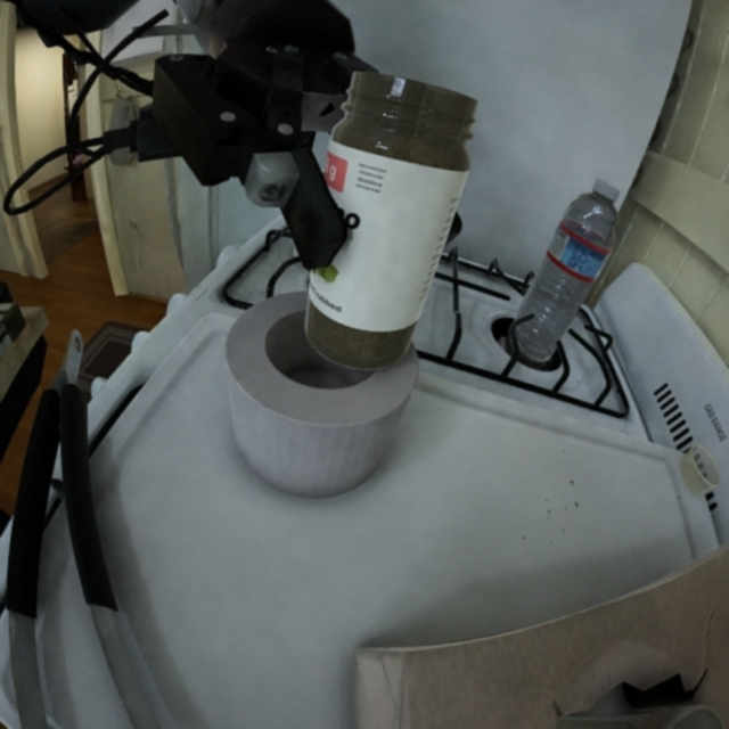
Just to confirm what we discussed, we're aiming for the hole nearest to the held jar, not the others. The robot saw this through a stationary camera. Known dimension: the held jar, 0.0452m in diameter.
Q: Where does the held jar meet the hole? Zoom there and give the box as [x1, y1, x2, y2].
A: [110, 120, 560, 570]
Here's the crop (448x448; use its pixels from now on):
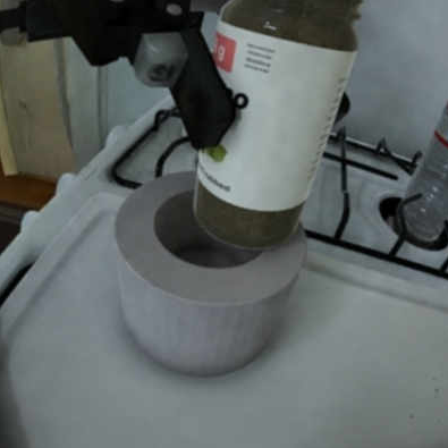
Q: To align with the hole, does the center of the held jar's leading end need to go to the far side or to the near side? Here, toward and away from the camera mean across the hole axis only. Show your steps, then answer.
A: Leading end at (245, 214), hole at (212, 223)
Gap along the axis ≈ 1.5 mm
Pushed straight in, it lands at (244, 217)
Its miss has a component of 12.9 px to the far side
Scale that way ≈ 1.53 px/mm
Offset = 12.9 / 1.53 = 8.4 mm
So: near side
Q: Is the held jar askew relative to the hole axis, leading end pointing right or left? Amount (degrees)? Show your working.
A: Leading end at (245, 214)
50 mm back along its center line: (270, 106)
If it were straight, that would be at (271, 106)
The difference has a component of 0.8 px left
At about 2.85 px/mm, that's 0.8 / 2.85 = 0.3 mm
Its top leans asin(0.3 / 50) = 0° that way
So: 0°
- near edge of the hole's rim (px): (202, 266)
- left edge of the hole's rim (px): (156, 213)
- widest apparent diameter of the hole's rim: 117 px
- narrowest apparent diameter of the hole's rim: 78 px
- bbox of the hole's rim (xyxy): [153, 189, 269, 268]
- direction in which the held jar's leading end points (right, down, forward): [-0.19, 0.71, 0.68]
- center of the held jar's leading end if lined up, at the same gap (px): (213, 221)
